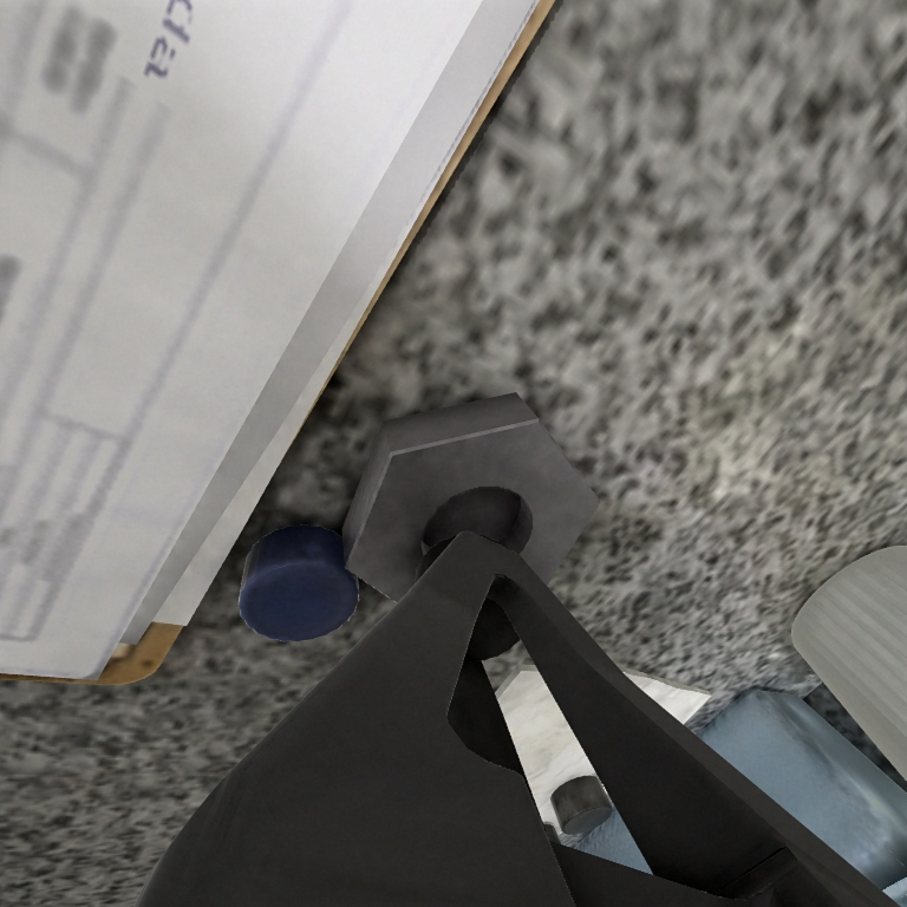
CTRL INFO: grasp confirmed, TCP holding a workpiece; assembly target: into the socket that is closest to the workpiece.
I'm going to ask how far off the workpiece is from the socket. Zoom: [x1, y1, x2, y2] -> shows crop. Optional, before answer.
[350, 450, 590, 690]
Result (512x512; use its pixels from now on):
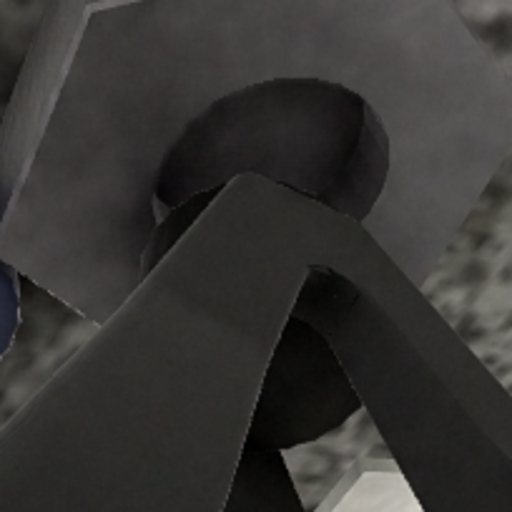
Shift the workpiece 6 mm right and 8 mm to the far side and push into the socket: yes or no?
No. That move goes the wrong way. Swing the workpiece's rear end 11° right and 11° to the far side, pivoting on its leading end. Shift the workpiece 6 mm right and 8 mm to the near side. Then guide it straight in.
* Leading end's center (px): (253, 273)
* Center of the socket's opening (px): (273, 182)
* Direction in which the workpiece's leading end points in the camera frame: [0.00, -0.41, 0.91]
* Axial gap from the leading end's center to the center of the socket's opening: 4 mm
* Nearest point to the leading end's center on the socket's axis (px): (283, 204)
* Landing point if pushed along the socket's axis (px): (244, 250)
